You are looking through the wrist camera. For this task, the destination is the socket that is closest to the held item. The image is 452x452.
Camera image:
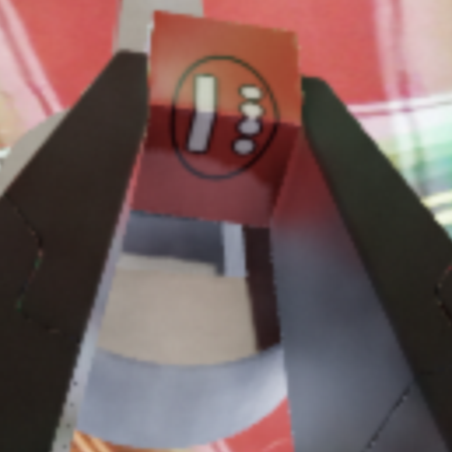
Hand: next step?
Twist the held item 3 degrees counterclockwise, as seen from its back end. Shift the held item 2 mm left and 4 mm to the near side. Then guide it straight in.
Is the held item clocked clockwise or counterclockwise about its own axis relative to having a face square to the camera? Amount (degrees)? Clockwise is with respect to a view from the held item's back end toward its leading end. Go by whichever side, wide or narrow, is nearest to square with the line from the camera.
9 degrees counterclockwise
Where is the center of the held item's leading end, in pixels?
(199, 170)
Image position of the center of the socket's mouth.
(169, 216)
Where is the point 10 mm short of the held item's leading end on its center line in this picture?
(214, 111)
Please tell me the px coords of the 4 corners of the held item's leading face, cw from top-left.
(132, 114), (267, 133), (271, 230), (124, 211)
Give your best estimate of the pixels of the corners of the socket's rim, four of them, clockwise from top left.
(97, 157), (237, 171), (246, 277), (93, 265)
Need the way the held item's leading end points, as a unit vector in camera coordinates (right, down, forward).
[-0.20, 0.75, 0.63]
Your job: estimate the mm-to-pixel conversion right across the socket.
8.1
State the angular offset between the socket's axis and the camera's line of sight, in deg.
42
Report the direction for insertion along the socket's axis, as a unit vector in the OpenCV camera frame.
[-0.20, 0.74, 0.64]
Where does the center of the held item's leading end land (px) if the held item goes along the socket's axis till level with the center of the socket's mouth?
(192, 197)
